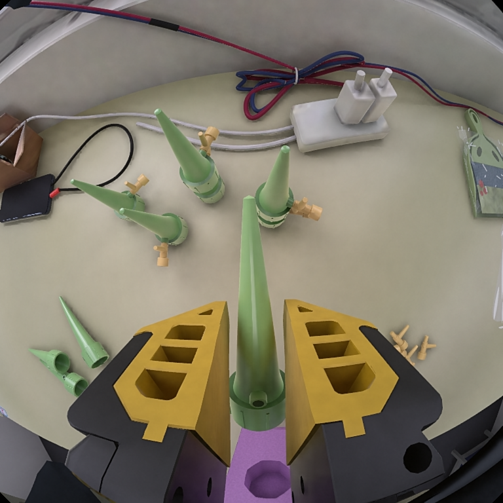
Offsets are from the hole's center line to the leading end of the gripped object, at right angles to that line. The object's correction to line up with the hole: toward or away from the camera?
Toward

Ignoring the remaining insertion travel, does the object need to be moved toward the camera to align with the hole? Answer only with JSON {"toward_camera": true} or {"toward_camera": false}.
{"toward_camera": true}

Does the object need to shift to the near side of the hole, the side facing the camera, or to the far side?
near

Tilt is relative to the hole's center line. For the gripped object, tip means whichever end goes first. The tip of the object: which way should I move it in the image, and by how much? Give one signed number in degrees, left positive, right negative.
-3.0°

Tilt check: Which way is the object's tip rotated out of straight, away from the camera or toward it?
The tip is rotated 2.9° away from the camera.

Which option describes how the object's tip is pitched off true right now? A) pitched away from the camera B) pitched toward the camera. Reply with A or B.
A

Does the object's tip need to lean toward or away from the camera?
It needs to lean toward the camera.
